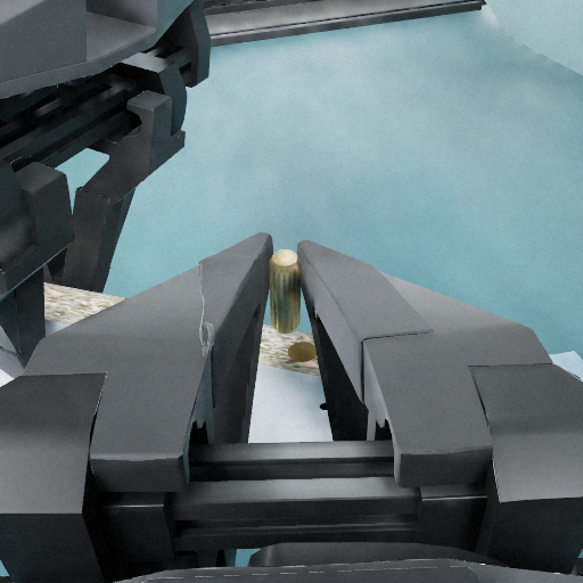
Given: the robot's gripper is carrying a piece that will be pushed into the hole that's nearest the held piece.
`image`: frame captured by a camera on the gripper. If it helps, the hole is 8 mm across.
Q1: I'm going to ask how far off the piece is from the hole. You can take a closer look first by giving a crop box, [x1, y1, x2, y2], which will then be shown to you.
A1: [210, 210, 390, 390]
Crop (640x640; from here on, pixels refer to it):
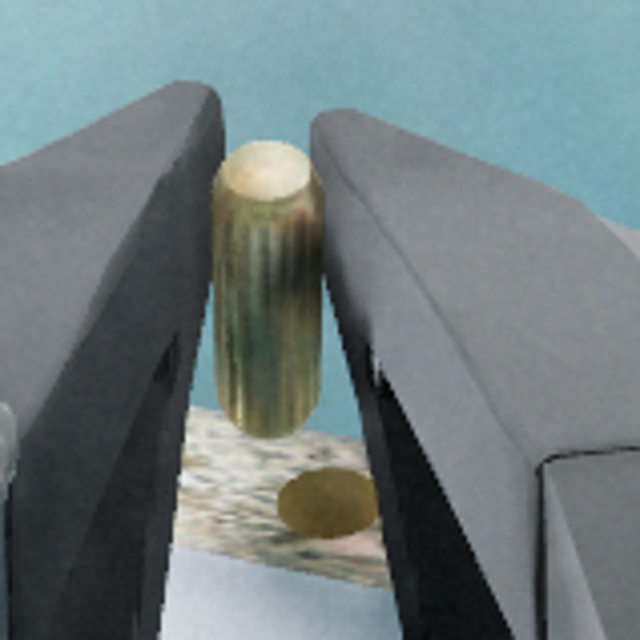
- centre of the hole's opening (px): (329, 503)
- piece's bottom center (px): (268, 411)
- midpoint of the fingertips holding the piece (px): (266, 154)
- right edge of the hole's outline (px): (383, 499)
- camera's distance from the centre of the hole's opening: 17.9 cm
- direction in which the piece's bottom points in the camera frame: [0.00, 0.70, 0.71]
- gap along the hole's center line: 0.71 cm
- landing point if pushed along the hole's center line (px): (274, 483)
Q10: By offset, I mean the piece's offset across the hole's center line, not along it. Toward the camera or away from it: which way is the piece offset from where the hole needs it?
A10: Away
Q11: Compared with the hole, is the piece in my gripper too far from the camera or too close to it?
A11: It's too far from the camera.
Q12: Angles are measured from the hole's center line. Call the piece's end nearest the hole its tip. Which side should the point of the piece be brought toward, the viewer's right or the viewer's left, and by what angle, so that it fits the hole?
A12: The viewer's right, 3°
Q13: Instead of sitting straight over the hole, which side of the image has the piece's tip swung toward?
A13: Left
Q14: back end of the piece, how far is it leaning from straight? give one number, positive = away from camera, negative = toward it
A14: -10°
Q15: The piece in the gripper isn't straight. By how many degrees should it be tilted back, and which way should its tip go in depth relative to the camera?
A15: 10°, tip toward the camera
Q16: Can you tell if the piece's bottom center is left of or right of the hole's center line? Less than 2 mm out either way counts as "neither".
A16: left
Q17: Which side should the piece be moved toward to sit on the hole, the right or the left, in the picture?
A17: right
